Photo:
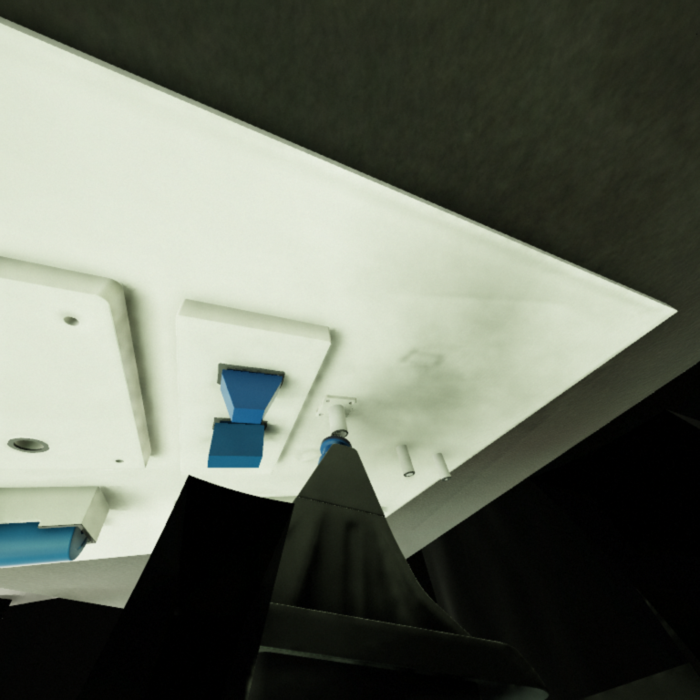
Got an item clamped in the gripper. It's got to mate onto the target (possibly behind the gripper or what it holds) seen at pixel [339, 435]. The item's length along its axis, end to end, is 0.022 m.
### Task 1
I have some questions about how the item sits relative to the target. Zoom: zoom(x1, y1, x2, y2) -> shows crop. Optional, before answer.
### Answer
zoom(290, 390, 390, 490)
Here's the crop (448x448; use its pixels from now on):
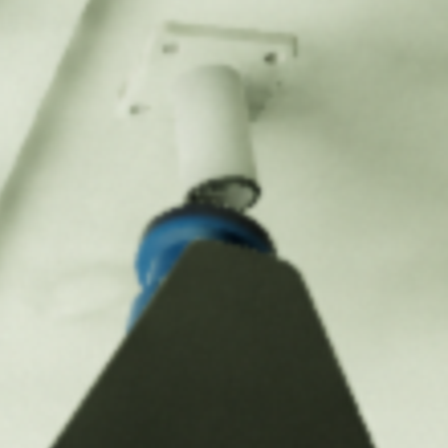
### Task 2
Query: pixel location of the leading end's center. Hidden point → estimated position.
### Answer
[208, 250]
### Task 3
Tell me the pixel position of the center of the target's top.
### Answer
[222, 200]
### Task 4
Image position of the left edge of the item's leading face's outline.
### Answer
[139, 250]
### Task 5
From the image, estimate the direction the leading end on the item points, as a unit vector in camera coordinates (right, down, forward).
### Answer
[0.08, -0.46, 0.88]
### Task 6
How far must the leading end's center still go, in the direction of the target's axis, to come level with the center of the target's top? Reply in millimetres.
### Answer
6.7 mm
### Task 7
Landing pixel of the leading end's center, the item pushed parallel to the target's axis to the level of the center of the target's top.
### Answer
[200, 191]
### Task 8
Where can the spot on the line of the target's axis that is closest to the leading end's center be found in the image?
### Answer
[231, 259]
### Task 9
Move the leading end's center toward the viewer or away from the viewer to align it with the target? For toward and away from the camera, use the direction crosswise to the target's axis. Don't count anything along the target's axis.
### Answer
away
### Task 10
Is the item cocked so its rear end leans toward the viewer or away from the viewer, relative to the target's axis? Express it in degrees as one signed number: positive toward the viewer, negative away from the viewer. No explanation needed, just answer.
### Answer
18.6
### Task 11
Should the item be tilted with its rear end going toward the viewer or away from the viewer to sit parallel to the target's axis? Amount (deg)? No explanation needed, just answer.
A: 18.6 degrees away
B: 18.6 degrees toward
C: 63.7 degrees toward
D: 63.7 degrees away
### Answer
A
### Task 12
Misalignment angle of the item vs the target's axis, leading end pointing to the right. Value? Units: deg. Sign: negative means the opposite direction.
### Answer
12.5
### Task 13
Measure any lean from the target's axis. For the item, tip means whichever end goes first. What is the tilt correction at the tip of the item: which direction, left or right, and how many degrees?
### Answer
Left, 12.5°
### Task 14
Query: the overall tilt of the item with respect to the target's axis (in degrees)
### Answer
22.3 degrees
